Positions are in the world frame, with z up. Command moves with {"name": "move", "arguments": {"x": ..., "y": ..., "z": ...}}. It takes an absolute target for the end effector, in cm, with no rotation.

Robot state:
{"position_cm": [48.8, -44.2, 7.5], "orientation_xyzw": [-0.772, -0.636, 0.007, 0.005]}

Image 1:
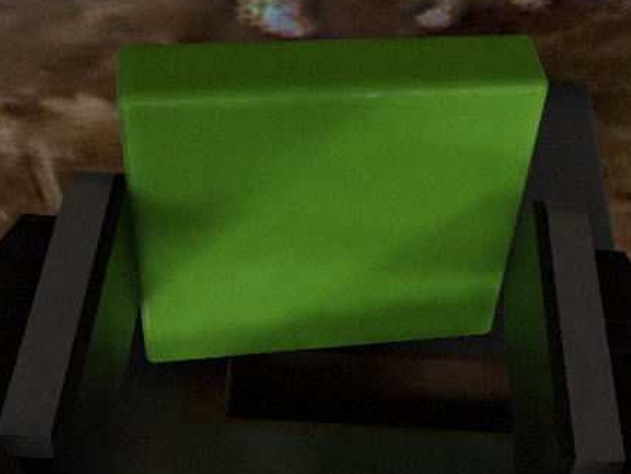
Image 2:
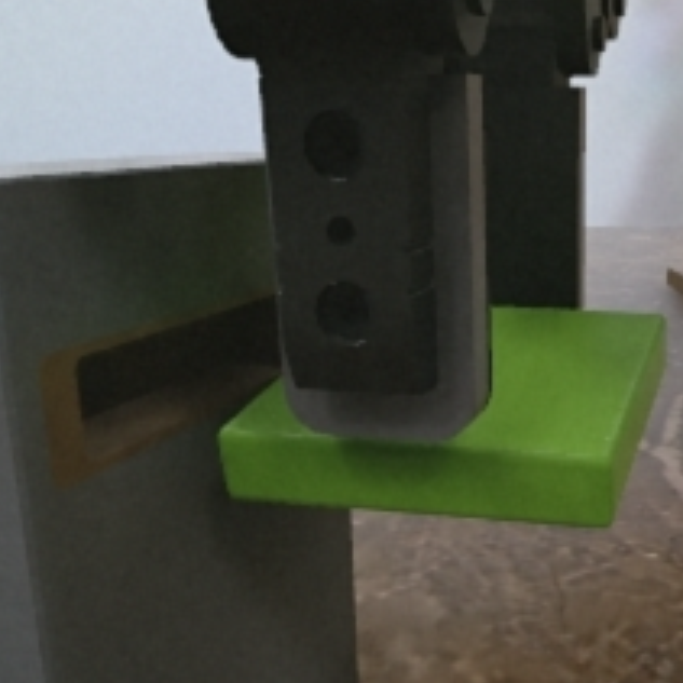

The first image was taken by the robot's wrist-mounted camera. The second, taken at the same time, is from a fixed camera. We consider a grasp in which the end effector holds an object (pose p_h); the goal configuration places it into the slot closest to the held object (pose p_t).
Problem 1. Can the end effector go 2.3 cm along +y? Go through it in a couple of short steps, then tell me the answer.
Now at [48.8, -44.2, 7.5]
Move by [0.0, 2.3, 0.0]
x: 48.8 + 0.0 = 48.8
y: -44.2 + 2.3 = -41.9
z: 7.5 + 0.0 = 7.5
=> {"name": "move", "arguments": {"x": 48.8, "y": -41.9, "z": 7.5}}
